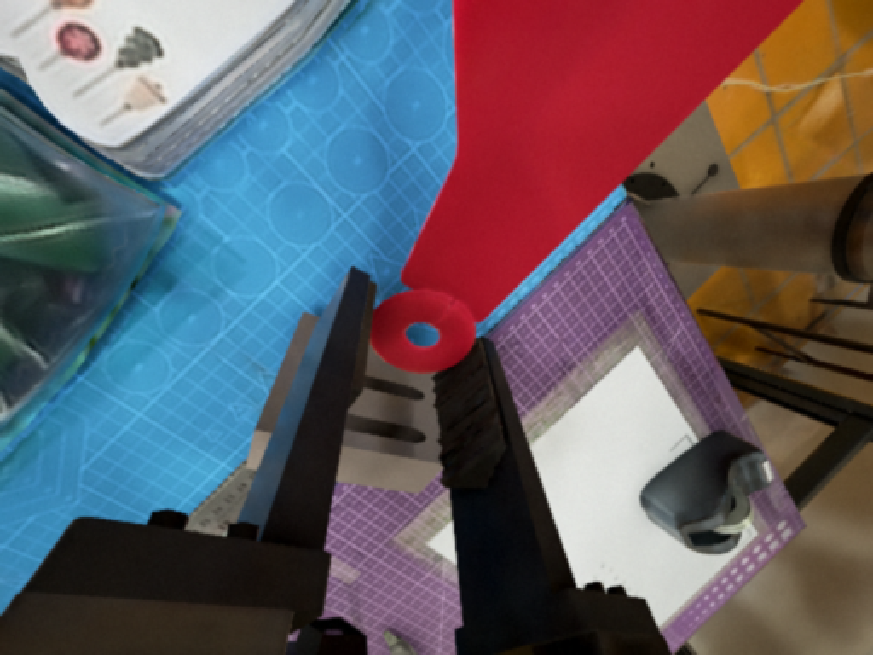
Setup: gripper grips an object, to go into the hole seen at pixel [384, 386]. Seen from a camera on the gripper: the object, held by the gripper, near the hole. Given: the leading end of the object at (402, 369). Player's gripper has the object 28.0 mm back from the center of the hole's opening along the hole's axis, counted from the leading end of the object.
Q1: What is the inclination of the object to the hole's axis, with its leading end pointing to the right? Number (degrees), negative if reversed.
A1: 0
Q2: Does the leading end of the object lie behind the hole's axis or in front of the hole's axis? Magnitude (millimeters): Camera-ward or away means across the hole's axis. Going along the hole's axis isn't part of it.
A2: in front, 13.6 mm
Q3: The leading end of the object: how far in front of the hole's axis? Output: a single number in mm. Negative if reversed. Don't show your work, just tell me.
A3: 13.6
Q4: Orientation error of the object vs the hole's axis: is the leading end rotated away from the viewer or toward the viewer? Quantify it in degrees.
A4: toward, 3°
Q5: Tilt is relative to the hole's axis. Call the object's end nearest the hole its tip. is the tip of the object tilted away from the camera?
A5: no
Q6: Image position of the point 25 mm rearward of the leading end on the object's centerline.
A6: (431, 322)
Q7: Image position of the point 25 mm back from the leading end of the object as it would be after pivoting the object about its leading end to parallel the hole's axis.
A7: (429, 323)
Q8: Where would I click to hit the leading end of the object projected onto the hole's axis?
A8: (407, 346)
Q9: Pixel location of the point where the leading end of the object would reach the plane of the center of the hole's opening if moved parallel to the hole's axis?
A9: (378, 410)
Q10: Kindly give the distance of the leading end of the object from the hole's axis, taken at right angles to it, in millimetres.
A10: 13.9 mm
